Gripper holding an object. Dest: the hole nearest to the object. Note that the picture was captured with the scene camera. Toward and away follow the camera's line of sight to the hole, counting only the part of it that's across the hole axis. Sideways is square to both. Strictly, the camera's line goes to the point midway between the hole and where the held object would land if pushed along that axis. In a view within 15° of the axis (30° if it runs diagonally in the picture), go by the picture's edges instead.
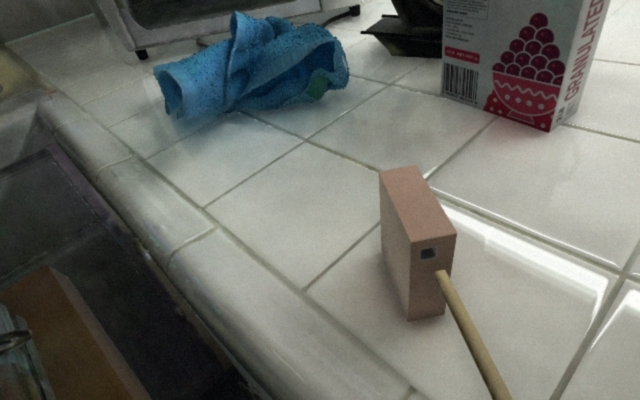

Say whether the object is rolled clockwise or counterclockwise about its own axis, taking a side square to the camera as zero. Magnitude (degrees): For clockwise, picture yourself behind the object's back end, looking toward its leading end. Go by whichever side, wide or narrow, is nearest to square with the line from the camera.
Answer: Can't tell exactly from this view: probably between 25° clockwise and 11° counterclockwise. I'd look again from closer, or from another side.

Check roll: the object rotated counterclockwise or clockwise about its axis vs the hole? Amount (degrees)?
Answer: Can't tell exactly from this view: somewhere between 17° clockwise and 19° counterclockwise. I'd look again from closer, or from another side.

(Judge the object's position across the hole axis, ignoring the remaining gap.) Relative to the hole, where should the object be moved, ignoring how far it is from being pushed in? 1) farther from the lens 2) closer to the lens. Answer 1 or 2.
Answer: 1

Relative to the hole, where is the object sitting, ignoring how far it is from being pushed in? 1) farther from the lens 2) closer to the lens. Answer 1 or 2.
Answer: 2

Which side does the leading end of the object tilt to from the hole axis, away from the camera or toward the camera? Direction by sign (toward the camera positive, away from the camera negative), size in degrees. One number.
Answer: 1

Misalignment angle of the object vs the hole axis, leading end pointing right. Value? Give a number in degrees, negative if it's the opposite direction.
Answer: 0

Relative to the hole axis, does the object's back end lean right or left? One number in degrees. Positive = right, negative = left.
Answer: 0
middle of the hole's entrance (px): (428, 253)
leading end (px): (439, 273)
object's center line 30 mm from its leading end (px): (480, 355)
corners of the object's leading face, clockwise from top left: (434, 271), (445, 269), (444, 275), (434, 277)
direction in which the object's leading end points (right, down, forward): [-0.15, -0.64, 0.76]
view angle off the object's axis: 57°
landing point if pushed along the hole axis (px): (427, 248)
